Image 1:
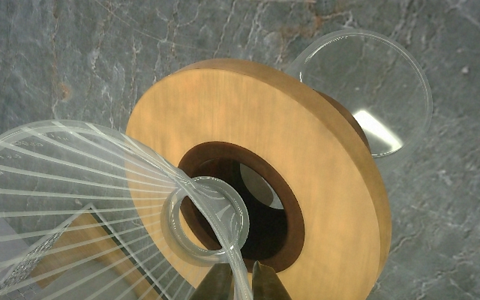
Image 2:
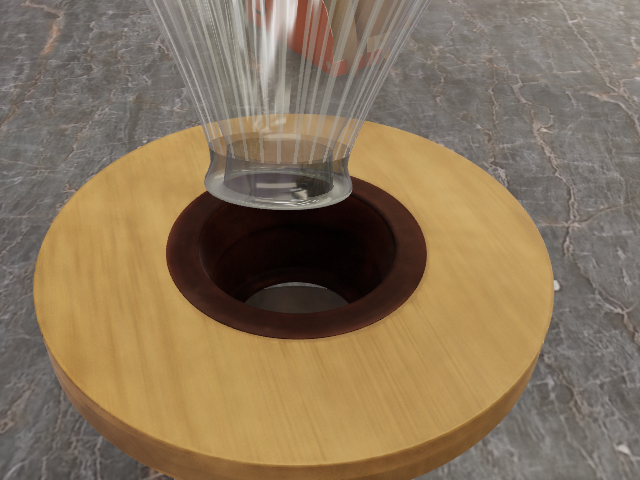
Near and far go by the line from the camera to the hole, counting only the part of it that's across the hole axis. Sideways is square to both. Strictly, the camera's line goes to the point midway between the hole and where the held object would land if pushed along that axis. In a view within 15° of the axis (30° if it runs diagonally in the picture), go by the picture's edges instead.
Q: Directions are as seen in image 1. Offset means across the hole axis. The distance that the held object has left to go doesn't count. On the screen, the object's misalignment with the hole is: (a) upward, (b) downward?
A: (a) upward

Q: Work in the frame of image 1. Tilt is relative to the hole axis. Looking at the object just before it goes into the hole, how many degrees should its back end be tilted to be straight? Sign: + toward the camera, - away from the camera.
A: -20°

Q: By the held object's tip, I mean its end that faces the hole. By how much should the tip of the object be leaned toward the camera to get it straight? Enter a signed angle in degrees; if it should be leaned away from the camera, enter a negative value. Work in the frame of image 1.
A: 20°

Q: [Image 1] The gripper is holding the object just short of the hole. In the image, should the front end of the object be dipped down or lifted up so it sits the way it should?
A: up

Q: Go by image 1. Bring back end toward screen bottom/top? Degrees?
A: Toward screen bottom, 4°

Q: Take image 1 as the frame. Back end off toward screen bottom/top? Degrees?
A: Toward screen top, 4°
